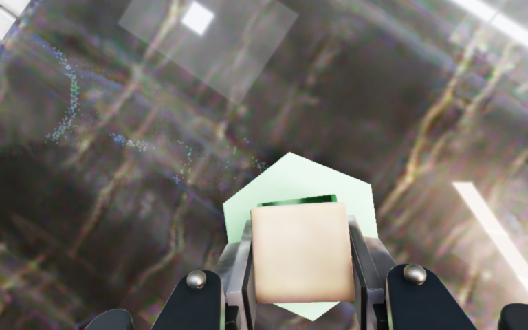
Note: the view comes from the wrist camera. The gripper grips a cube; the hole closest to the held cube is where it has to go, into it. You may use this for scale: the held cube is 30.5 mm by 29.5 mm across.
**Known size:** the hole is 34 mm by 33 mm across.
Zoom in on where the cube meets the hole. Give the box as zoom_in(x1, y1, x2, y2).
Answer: zoom_in(230, 160, 400, 330)
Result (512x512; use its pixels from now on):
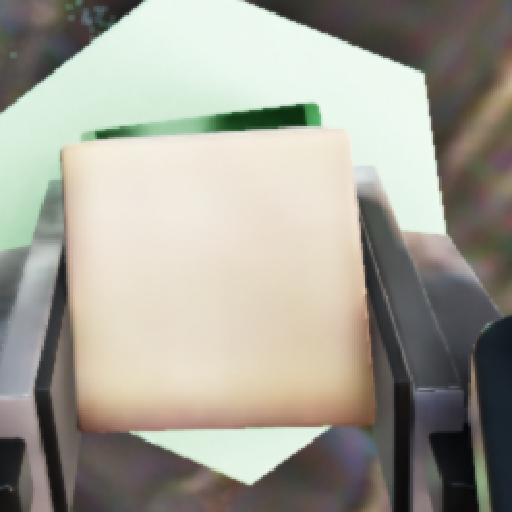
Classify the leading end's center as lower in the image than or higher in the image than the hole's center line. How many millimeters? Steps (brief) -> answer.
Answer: Leading end at (213,240), hole at (213,232)
Gap along the axis ≈ 2.8 mm
Pushed straight in, it lands at (212,234)
Its miss has a component of 2.5 px toward the bottom of the picture
Scale that way ≈ 7.05 px/mm
Offset = 2.5 / 7.05 = 0.4 mm
Answer: lower, 0.4 mm
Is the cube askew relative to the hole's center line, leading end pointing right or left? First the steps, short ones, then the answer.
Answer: Leading end at (213,240)
30 mm back along its center line: (213,275)
If it were straight, that would be at (221,314)
The difference has a component of 8.2 px left
At about 9.47 px/mm, that's 8.2 / 9.47 = 0.9 mm
Its back end leans asin(0.9 / 30) = 2° that way, so its leading end points right
Answer: right
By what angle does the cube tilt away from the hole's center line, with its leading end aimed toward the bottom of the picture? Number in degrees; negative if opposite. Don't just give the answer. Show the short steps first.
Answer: Leading end at (213,240)
30 mm back along its center line: (213,275)
If it were straight, that would be at (221,314)
The difference has a component of 38.2 px toward the top of the picture
At about 9.32 px/mm, that's 38.2 / 9.32 = 4.1 mm
Its back end leans asin(4.1 / 30) = 8° that way, so its leading end points toward the bottom of the picture
Answer: 8
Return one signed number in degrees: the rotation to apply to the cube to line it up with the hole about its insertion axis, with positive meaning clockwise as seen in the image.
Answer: -4
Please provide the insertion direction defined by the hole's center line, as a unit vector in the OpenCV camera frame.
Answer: [0.09, -0.03, 1.00]
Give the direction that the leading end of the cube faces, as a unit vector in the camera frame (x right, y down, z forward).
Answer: [0.12, 0.11, 0.99]
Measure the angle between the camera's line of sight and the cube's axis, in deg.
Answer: 7°
